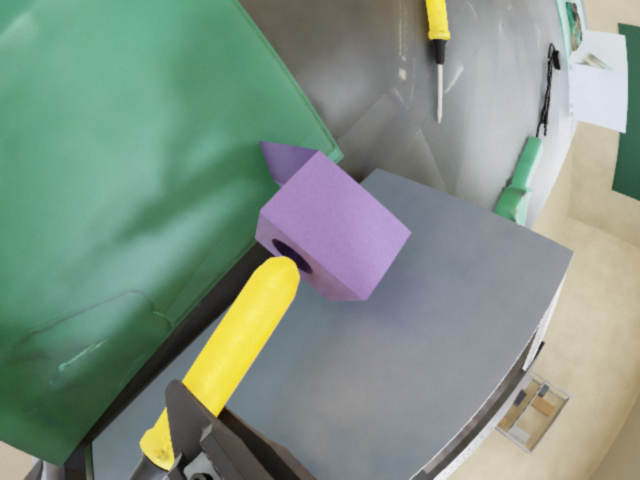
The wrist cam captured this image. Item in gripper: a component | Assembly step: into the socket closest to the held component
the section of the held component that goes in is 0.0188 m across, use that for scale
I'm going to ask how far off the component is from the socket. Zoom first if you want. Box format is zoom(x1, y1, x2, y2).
zoom(140, 220, 320, 400)
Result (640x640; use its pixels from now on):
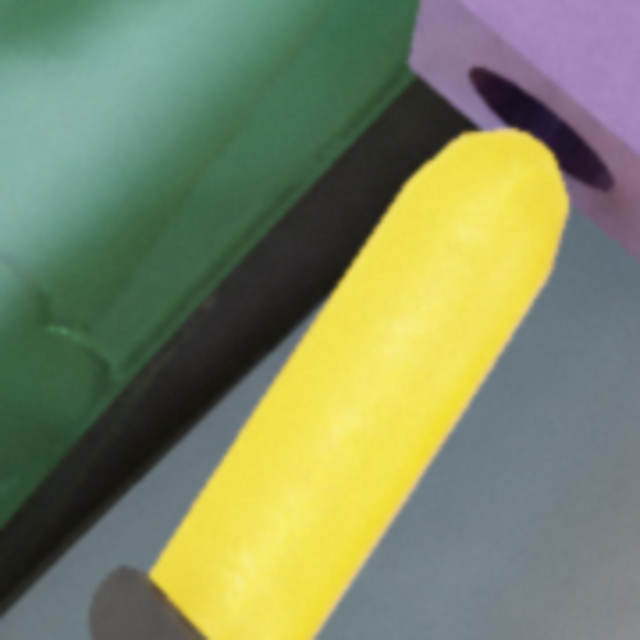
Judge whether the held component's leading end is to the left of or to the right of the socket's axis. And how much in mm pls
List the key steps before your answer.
Leading end at (531, 148), socket at (540, 130)
Gap along the axis ≈ 2.3 mm
Pushed straight in, it lands at (543, 133)
Its miss has a component of 4.1 px to the right
Scale that way ≈ 8.63 px/mm
Offset = 4.1 / 8.63 = 0.5 mm
So: 0.5 mm right
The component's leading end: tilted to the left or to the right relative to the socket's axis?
Left
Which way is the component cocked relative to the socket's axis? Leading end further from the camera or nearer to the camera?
Further
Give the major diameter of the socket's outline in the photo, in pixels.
188
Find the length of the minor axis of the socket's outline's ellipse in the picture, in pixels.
42
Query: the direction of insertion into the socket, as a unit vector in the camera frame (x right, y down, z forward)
[0.60, -0.73, 0.33]
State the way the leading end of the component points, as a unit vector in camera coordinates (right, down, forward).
[0.49, -0.74, 0.46]
